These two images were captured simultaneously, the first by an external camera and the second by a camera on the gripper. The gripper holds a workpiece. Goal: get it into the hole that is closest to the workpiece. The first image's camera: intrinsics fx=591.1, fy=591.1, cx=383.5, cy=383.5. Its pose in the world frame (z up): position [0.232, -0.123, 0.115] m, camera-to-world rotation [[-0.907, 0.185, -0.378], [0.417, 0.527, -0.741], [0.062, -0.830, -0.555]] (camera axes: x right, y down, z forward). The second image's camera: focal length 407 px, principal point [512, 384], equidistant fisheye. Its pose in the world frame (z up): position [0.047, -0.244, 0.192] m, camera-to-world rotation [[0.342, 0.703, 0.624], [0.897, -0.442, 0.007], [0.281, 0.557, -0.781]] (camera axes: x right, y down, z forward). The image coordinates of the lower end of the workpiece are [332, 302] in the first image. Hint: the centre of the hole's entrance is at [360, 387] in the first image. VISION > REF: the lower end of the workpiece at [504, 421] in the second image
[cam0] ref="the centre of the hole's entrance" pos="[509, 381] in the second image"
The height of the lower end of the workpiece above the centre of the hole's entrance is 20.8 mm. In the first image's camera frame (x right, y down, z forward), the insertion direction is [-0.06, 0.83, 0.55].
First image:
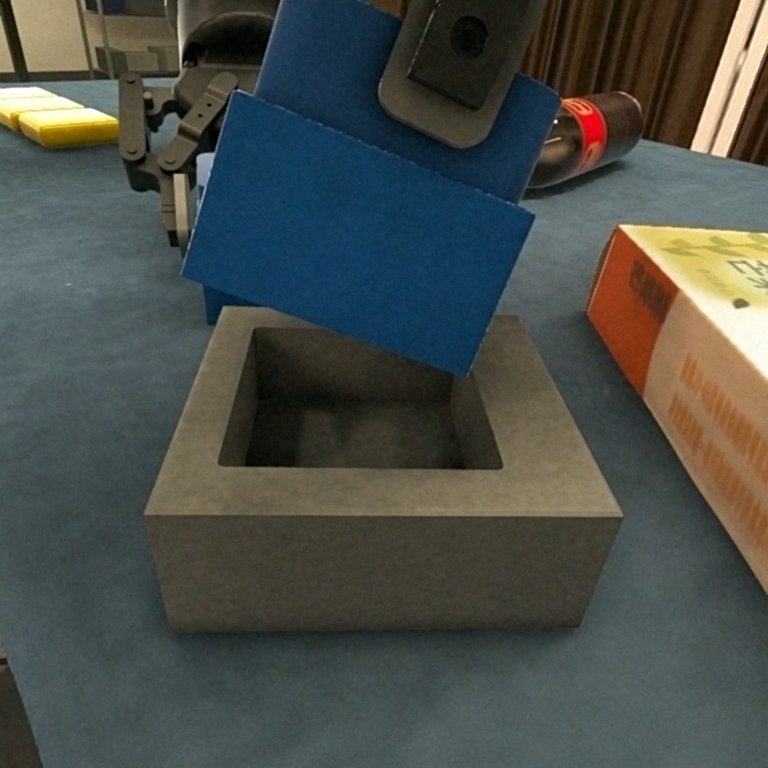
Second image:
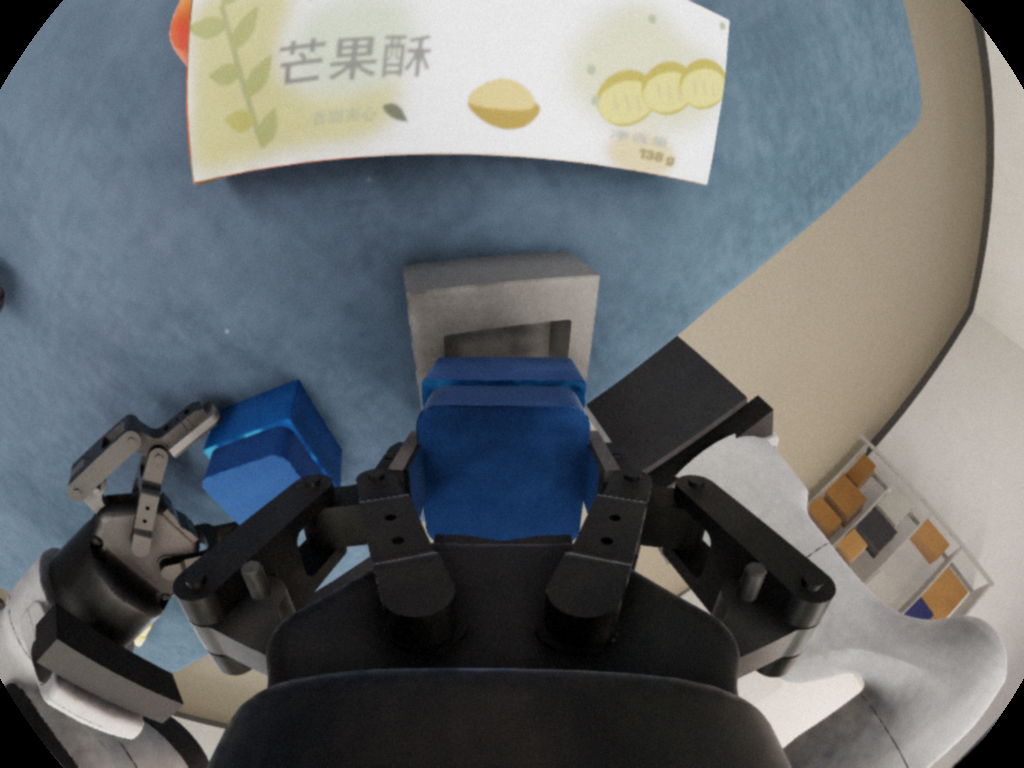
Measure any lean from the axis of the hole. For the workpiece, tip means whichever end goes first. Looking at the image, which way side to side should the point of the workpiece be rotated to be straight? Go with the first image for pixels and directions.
Right
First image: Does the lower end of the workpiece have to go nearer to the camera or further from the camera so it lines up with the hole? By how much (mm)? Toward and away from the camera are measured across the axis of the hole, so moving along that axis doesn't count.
8.4 mm nearer
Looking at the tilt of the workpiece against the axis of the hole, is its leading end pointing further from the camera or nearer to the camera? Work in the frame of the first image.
nearer
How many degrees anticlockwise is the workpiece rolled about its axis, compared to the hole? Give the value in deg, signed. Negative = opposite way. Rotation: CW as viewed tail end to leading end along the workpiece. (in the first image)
-3
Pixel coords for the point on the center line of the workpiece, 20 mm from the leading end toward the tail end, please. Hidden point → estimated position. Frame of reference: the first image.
[359, 228]
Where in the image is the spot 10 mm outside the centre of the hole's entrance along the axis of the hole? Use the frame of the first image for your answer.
[362, 355]
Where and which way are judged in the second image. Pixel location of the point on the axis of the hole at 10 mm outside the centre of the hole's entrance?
[514, 392]
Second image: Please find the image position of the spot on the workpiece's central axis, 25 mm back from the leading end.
[503, 443]
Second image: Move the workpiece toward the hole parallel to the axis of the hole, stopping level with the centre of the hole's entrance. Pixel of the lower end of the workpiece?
[493, 396]
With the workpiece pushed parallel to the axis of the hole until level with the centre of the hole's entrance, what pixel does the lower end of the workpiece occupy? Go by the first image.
[331, 369]
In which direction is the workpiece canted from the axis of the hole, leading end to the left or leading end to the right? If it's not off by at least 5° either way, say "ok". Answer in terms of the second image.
right
